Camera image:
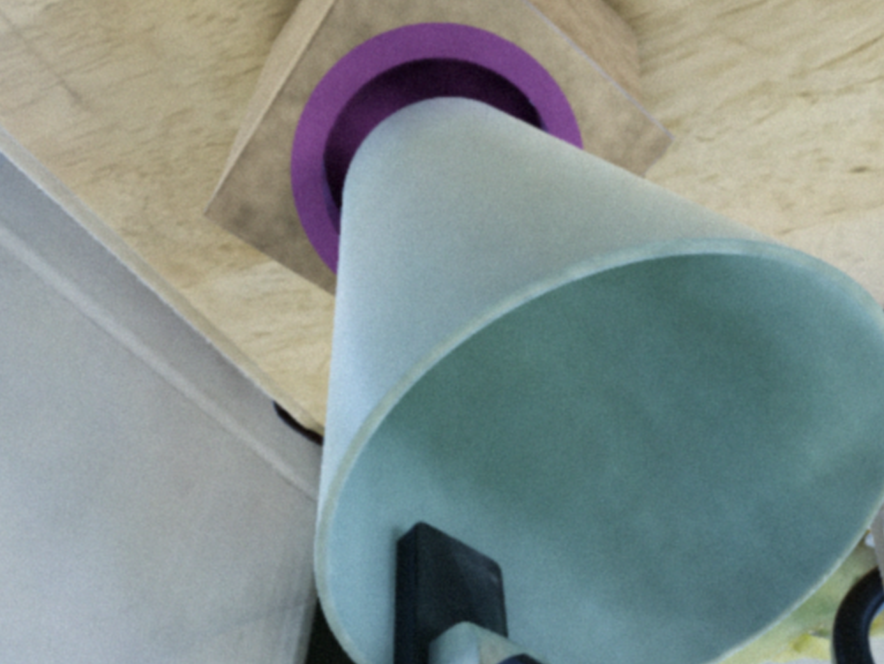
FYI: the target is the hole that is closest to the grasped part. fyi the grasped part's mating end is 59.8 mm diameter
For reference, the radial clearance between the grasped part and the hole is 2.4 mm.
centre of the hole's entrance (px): (441, 185)
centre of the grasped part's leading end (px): (445, 203)
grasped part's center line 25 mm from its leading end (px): (466, 240)
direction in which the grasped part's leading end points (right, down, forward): [-0.27, -0.58, 0.77]
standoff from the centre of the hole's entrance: 5.2 mm
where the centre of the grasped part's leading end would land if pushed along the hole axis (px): (444, 196)
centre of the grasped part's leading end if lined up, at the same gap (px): (443, 191)

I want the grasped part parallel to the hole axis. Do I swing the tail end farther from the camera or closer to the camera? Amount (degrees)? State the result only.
3° closer

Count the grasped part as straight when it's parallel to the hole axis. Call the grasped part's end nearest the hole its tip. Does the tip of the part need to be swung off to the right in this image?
Yes.

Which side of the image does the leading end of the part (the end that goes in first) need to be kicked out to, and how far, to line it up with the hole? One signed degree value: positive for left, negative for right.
-7°

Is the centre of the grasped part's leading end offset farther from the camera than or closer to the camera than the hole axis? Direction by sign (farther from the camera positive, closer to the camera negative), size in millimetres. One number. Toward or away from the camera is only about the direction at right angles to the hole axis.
3.3
